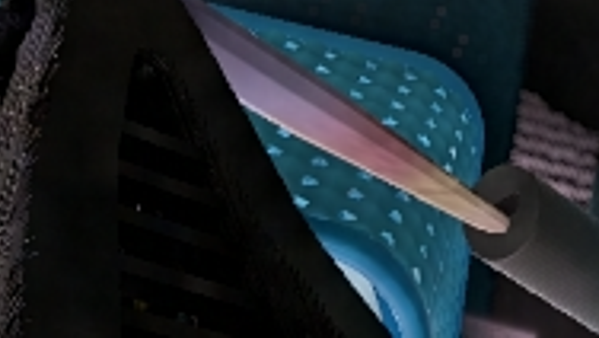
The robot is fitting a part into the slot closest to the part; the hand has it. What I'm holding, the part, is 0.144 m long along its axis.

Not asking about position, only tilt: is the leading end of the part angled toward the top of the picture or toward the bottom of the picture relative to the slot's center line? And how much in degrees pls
1° up

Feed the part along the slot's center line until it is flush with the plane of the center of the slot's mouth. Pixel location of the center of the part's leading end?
[510, 233]

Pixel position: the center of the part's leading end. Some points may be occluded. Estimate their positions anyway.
[503, 229]

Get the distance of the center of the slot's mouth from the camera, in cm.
21.0 cm

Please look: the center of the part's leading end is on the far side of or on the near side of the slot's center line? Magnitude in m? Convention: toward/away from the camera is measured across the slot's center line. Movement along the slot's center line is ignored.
0.004 m to the near side

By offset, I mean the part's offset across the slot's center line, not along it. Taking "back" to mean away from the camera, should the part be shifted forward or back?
back

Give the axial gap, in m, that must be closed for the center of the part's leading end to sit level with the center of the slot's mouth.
0.002 m

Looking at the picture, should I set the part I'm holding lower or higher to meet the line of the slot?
higher

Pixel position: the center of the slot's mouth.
[500, 211]

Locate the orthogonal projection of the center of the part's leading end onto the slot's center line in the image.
[494, 206]

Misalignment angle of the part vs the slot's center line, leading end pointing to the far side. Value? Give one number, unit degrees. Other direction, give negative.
0

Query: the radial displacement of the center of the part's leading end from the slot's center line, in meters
0.004

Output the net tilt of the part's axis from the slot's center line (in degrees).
1
